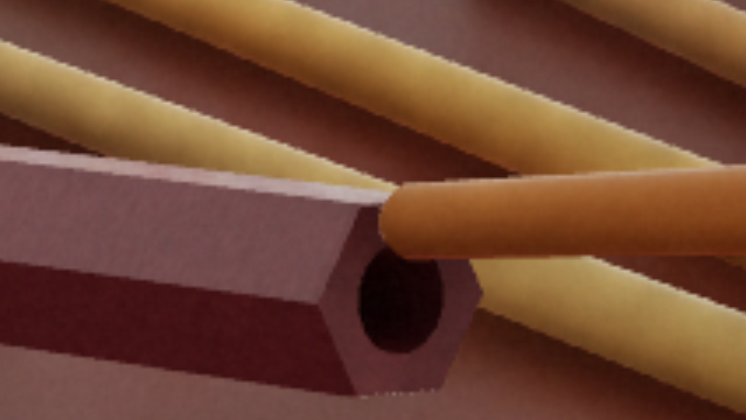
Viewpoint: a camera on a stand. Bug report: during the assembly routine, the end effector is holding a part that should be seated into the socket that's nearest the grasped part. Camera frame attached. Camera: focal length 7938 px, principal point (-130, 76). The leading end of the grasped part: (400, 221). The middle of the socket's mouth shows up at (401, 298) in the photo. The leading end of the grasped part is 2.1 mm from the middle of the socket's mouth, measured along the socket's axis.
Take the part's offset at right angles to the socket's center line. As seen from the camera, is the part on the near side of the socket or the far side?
near
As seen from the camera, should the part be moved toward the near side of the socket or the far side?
far
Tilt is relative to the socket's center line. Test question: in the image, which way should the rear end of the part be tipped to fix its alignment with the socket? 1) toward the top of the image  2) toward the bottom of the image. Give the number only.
2
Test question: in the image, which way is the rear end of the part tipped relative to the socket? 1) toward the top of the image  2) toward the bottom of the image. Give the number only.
1
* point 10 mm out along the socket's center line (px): (521, 314)
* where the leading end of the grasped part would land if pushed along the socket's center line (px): (375, 218)
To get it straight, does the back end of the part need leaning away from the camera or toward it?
Away from the camera
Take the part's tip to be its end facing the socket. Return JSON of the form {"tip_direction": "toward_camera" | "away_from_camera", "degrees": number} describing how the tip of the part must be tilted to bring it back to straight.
{"tip_direction": "toward_camera", "degrees": 6.0}
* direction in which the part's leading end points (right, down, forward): [-0.54, 0.04, 0.84]
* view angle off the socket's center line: 42.0°
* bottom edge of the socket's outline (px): (393, 355)
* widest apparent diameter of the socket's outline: 115 px
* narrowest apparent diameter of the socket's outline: 85 px
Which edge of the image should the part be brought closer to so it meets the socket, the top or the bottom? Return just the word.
bottom
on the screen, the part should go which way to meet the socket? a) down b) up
a
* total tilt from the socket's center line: 8.0°
